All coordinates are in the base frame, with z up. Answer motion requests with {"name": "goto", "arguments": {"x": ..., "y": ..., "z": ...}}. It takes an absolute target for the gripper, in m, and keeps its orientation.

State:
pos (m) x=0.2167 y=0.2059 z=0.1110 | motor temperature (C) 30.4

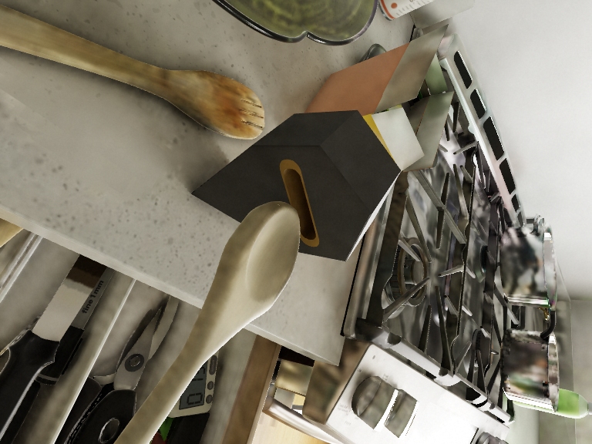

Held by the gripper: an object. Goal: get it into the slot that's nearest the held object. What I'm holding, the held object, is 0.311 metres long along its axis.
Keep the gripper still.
{"name": "goto", "arguments": {"x": 0.2167, "y": 0.2059, "z": 0.1110}}
